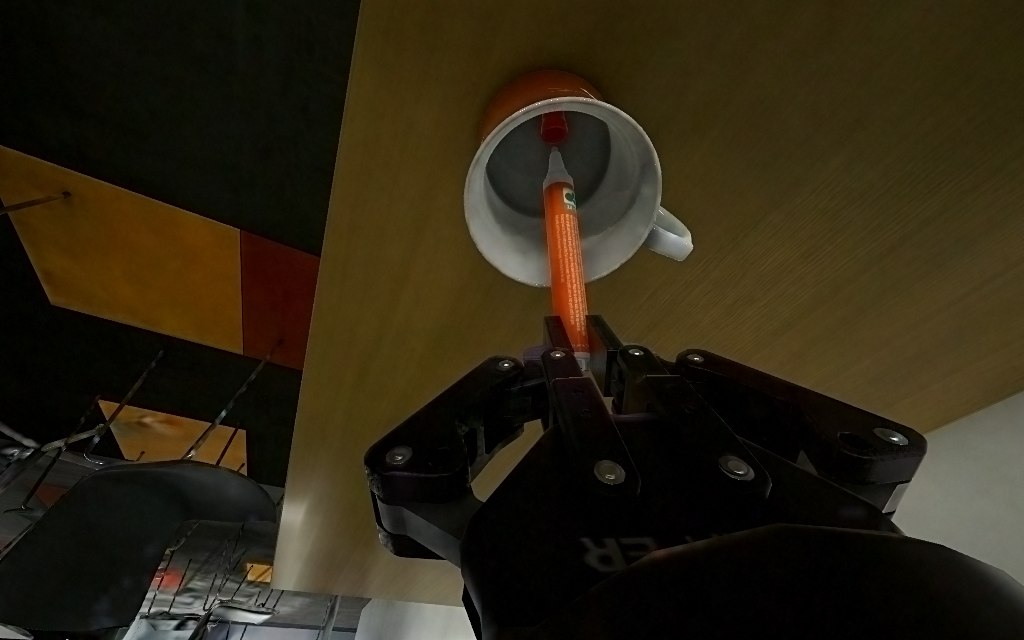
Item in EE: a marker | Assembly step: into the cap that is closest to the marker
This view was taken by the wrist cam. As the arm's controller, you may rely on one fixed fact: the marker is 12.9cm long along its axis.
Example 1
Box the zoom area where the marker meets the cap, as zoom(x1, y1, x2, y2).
zoom(510, 110, 610, 210)
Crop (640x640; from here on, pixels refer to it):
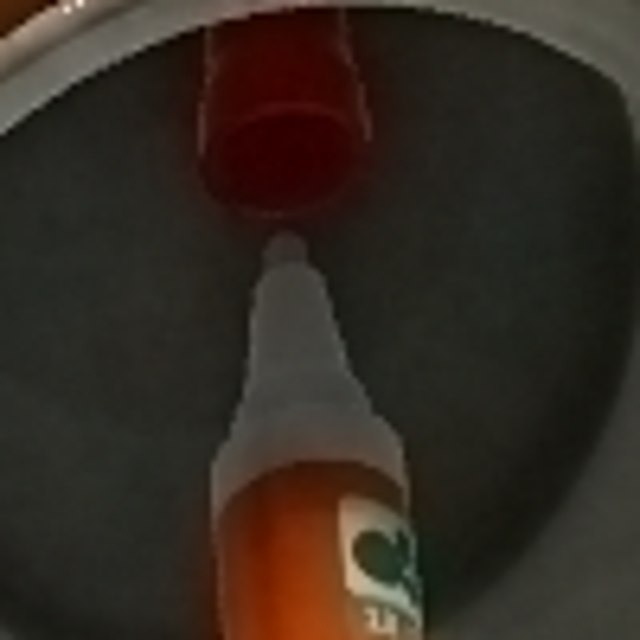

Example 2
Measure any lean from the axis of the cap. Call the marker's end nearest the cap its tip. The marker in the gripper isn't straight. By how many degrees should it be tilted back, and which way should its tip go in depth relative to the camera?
10°, tip toward the camera

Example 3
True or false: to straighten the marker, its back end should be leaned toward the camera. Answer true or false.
false

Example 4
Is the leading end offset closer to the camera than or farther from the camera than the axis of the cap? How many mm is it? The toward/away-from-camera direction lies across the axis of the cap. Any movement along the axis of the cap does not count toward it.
2 mm farther

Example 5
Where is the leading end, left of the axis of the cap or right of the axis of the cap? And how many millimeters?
0 mm

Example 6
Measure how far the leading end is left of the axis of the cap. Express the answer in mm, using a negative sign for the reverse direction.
0

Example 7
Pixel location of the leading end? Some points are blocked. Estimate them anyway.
(284, 243)

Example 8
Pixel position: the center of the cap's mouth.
(284, 161)

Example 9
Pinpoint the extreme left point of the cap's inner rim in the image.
(212, 170)

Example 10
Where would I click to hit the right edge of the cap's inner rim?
(356, 151)

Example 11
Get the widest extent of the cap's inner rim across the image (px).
144

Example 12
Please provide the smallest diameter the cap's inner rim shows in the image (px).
92

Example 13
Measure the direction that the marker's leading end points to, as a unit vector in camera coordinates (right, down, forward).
[-0.04, -0.95, 0.32]

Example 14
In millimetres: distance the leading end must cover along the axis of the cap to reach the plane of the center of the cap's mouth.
7 mm

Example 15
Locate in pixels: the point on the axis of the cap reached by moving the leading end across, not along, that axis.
(288, 230)

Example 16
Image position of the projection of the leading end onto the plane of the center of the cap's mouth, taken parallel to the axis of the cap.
(280, 174)
